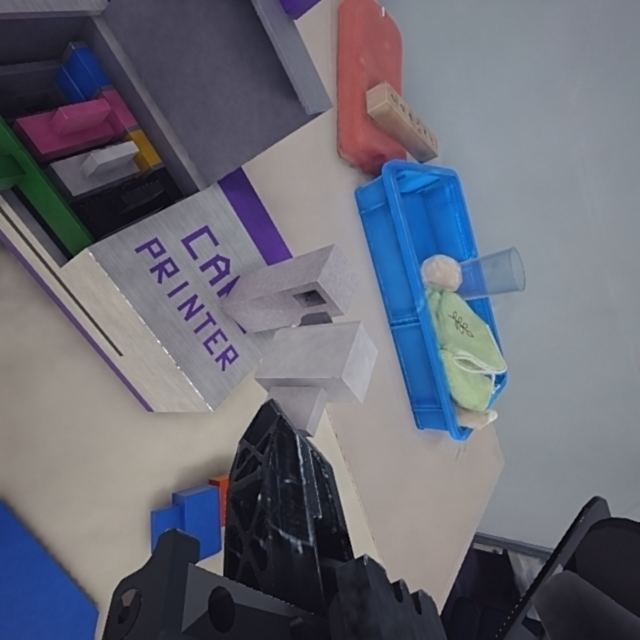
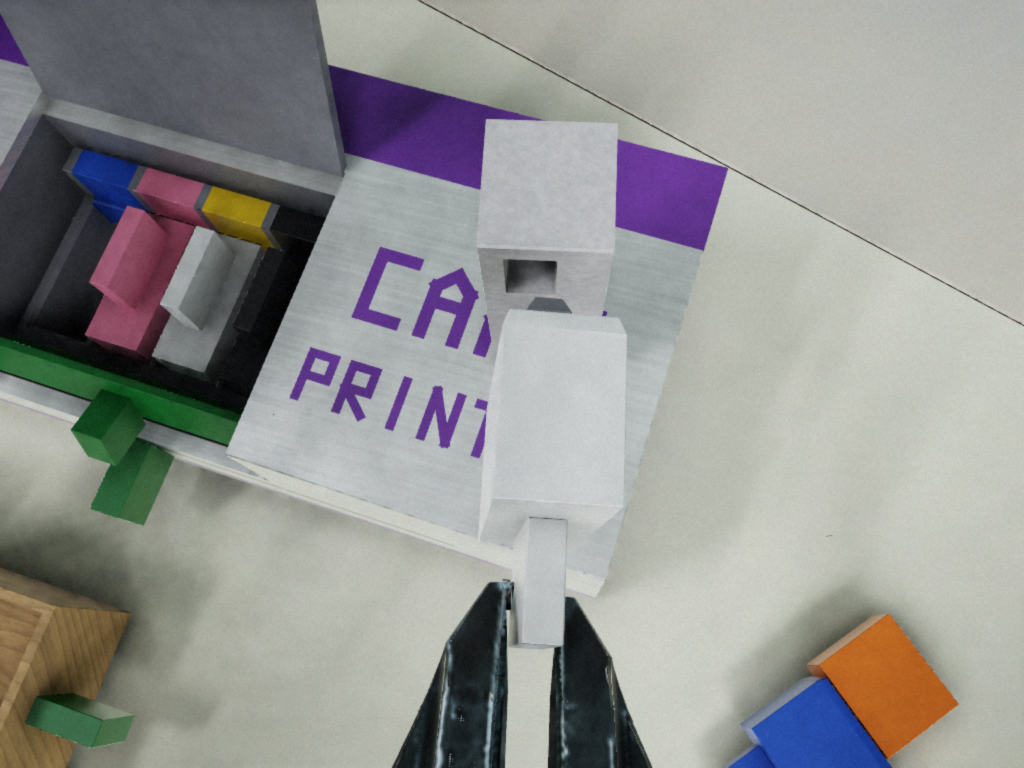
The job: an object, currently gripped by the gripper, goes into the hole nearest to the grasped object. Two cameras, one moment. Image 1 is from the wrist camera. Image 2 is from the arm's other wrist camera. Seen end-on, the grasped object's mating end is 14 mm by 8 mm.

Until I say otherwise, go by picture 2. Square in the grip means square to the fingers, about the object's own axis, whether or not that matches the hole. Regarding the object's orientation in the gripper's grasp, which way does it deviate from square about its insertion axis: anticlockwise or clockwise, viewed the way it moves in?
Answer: Clockwise
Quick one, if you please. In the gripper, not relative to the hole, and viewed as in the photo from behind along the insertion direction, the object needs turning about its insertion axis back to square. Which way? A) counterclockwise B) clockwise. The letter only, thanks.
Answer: A
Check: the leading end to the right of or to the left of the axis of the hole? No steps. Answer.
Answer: right
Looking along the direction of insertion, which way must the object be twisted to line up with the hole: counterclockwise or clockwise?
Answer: counterclockwise
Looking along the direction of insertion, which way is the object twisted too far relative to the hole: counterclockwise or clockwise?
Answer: clockwise
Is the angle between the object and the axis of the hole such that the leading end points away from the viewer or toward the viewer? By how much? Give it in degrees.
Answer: away, 1.2 deg
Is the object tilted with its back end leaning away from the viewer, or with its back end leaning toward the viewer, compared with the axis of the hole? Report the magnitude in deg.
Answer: toward, 1.2 deg
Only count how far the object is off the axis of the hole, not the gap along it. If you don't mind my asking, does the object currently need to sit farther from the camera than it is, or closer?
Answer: farther
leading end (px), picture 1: (319, 315)
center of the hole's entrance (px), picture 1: (309, 299)
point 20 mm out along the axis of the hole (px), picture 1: (294, 330)
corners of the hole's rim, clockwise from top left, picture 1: (291, 295), (315, 289), (327, 303), (303, 308)
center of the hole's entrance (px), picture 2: (530, 277)
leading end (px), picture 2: (545, 309)
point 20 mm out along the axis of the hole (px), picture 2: (524, 375)
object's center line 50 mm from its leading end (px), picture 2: (532, 590)
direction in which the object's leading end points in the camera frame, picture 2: [0.06, -0.95, 0.31]
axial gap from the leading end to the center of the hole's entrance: 9.9 mm
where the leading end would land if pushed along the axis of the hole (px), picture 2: (547, 259)
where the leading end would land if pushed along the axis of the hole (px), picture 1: (326, 300)
